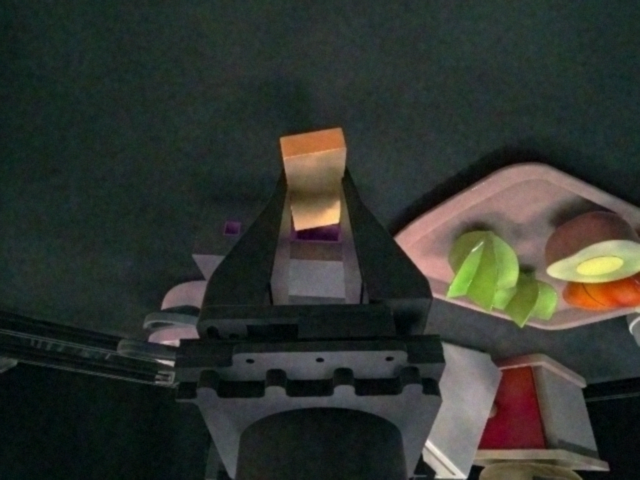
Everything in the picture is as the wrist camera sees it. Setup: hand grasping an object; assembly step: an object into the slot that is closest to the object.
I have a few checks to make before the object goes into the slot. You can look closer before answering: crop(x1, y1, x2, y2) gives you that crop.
crop(180, 40, 420, 280)
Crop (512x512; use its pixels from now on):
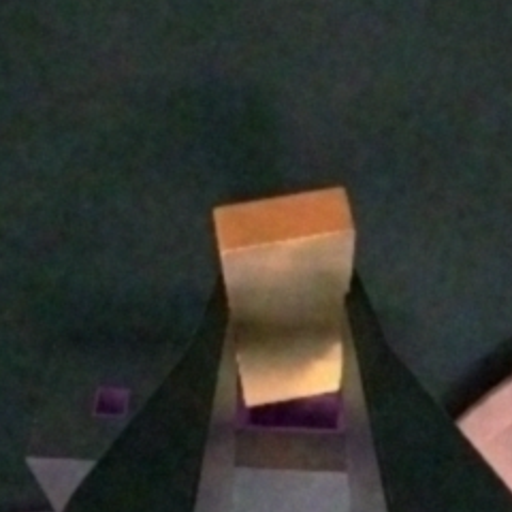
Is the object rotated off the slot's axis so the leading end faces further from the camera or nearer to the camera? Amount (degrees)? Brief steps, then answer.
If it were straight, the object would be seen about 34° from end-on
It's seen about 23° from end-on
Its back end leans 34 - 23 = 11° nearer to the camera, so its leading end points further from the camera
So: 11° further
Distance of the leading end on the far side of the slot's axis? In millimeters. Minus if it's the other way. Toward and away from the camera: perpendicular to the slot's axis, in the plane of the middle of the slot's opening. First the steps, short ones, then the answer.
Leading end at (289, 382), slot at (291, 410)
Gap along the axis ≈ 18.6 mm
Pushed straight in, it lands at (291, 419)
Its miss has a component of 9.2 px nearer to the camera
Scale that way ≈ 3.06 px/mm
Offset = 9.2 / 3.06 = 3.0 mm
So: -3.0
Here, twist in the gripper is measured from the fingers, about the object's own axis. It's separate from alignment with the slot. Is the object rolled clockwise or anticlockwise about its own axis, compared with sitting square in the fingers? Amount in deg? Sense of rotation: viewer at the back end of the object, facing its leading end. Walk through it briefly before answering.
Across its leading end, its midline runs from (243, 390) to (335, 373)
Square in the fingers, that would run from (242, 382) to (336, 381)
So it's rolled about 10° anticlockwise
So: 10° anticlockwise
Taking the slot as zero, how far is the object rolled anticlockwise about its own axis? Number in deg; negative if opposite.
14
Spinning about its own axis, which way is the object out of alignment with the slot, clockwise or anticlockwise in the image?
It's out anticlockwise.
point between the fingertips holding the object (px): (292, 292)
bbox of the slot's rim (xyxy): [243, 391, 339, 429]
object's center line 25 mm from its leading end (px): (288, 340)
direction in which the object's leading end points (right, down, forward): [0.00, 0.34, 0.94]
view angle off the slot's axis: 32°
